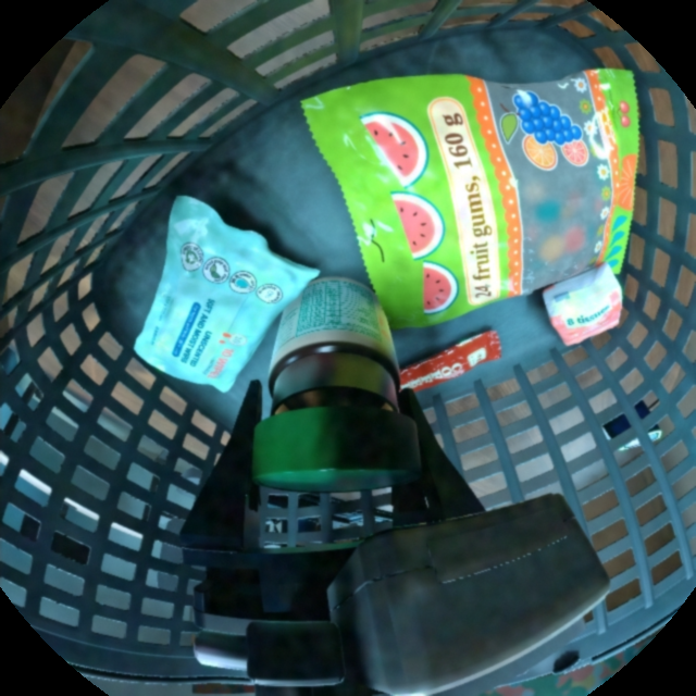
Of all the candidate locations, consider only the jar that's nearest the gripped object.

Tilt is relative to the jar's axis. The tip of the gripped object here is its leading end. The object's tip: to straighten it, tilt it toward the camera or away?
Away, by 13°.

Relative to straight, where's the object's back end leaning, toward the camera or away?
It's leaning away from the camera.

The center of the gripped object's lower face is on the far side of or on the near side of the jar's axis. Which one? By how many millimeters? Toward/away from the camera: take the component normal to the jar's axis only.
6.3 mm to the near side

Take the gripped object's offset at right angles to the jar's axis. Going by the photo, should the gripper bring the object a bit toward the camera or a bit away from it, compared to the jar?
A bit away from the camera, 6.3 mm.

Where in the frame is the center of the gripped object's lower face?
[335, 436]

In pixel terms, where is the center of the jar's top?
[334, 427]

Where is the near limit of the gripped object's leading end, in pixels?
[335, 405]

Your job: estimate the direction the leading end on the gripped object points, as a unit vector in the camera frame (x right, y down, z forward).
[-0.05, -0.83, 0.56]

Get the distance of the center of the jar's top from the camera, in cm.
13.3 cm

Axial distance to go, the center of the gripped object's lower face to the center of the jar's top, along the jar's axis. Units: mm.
8.5 mm

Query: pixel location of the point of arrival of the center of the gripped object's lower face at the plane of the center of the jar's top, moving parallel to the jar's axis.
[335, 419]
